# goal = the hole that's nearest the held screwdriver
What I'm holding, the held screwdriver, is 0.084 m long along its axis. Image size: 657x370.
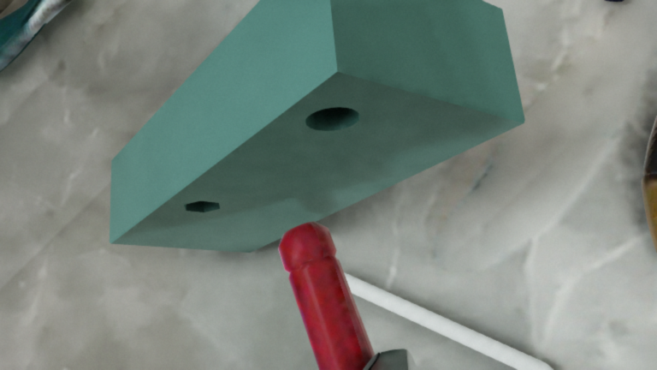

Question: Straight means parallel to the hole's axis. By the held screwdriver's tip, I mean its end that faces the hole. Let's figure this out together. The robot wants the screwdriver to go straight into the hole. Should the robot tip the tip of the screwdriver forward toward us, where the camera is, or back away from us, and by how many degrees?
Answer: Back away from us, 3.0 degrees.

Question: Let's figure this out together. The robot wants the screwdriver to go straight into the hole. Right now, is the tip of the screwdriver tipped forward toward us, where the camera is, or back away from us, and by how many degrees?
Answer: Forward toward us, 3.0 degrees.

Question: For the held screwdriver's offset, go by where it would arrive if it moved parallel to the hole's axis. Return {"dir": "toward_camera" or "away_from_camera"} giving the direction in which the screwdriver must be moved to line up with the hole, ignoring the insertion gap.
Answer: {"dir": "away_from_camera"}

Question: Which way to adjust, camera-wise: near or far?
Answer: Far.

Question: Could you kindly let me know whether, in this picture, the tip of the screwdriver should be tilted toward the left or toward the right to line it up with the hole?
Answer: The tip should be tilted toward the right.

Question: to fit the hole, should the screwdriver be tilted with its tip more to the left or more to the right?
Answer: right

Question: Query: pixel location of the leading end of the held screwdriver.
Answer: [298, 225]

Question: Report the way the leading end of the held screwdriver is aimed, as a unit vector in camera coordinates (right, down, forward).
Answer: [-0.34, -0.90, 0.26]

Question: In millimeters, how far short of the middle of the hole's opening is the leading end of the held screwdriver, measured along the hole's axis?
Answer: 21.3 mm

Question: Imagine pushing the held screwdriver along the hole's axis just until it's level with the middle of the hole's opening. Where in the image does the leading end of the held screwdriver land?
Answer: [289, 98]

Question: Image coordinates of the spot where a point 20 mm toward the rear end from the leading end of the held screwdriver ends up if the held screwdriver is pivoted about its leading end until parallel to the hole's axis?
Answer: [309, 363]
